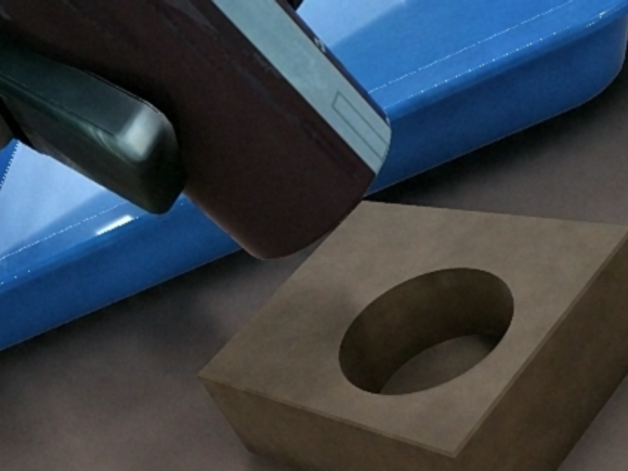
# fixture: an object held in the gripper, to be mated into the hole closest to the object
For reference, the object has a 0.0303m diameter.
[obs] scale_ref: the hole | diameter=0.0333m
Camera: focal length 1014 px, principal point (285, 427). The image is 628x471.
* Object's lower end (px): (318, 185)
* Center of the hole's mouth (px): (423, 328)
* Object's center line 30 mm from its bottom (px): (181, 49)
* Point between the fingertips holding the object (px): (231, 78)
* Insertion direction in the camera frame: [0.43, 0.67, 0.61]
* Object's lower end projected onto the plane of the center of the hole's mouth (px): (399, 349)

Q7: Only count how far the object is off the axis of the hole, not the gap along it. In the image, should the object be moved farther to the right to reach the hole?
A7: Yes

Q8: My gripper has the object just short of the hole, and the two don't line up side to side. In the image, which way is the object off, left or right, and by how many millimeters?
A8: Left, 5.5 mm

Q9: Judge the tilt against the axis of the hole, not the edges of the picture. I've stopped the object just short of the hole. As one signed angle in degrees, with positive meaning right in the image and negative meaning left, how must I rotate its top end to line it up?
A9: 16.9°

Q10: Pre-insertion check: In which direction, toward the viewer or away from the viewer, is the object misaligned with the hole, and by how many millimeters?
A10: Toward the viewer, 2.3 mm
